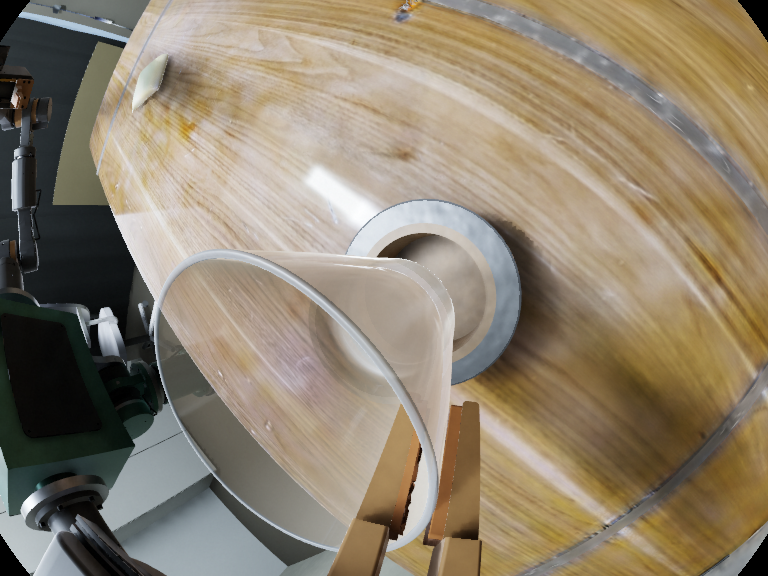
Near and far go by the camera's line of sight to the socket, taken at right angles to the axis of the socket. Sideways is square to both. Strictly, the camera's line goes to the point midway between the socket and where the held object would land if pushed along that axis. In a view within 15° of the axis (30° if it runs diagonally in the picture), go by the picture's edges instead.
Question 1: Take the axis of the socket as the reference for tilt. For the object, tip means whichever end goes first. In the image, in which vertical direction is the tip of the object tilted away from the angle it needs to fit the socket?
Up
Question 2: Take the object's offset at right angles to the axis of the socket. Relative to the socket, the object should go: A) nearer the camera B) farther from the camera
A
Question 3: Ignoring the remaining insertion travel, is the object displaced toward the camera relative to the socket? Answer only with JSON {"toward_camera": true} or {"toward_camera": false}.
{"toward_camera": false}
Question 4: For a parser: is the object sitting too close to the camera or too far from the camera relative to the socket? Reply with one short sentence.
It is too far from the camera.
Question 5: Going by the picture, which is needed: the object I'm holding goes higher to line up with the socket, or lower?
higher
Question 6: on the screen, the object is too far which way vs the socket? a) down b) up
a
